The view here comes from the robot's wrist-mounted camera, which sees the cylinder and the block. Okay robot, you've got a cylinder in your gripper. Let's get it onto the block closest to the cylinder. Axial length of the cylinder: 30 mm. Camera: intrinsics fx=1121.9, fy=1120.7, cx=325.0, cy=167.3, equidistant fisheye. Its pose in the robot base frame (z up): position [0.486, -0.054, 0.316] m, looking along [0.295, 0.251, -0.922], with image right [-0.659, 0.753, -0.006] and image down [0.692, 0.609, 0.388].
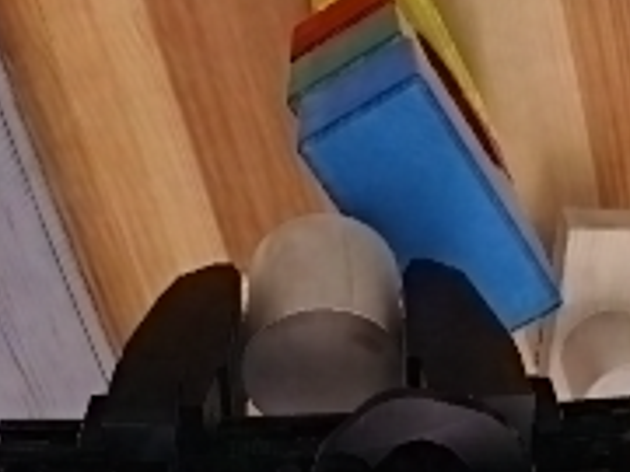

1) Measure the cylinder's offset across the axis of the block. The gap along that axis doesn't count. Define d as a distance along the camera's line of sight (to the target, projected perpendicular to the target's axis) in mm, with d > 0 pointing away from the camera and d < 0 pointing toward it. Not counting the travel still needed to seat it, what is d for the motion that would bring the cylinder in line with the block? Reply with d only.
-2.1
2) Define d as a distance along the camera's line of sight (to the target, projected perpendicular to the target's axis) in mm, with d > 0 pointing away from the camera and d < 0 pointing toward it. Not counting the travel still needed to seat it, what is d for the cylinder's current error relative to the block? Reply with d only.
2.1
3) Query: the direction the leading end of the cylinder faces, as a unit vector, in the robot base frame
[-0.07, -0.08, -0.99]
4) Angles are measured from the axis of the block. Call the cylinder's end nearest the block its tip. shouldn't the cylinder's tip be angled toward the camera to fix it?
no
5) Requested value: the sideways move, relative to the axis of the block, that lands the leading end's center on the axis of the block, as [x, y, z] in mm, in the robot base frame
[-17.9, 13.9, 0.0]
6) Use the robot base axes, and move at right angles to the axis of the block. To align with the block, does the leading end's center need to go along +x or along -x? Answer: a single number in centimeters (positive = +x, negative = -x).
-1.79
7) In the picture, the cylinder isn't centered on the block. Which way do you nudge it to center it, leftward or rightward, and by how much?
Rightward, 22.6 mm
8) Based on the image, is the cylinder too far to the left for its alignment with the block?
Yes
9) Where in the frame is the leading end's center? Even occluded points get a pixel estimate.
(323, 275)
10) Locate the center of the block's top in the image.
(436, 231)
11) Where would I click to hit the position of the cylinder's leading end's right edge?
(397, 269)
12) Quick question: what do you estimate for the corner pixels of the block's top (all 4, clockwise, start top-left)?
(293, 148), (420, 73), (566, 307), (448, 370)
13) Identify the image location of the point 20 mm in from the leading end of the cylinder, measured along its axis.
(323, 338)
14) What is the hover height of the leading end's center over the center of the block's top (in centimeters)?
1.02
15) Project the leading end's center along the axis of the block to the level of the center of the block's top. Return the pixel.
(323, 251)
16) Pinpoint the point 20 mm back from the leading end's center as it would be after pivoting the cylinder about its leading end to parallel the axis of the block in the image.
(322, 328)
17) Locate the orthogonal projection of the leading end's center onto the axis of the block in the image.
(440, 255)
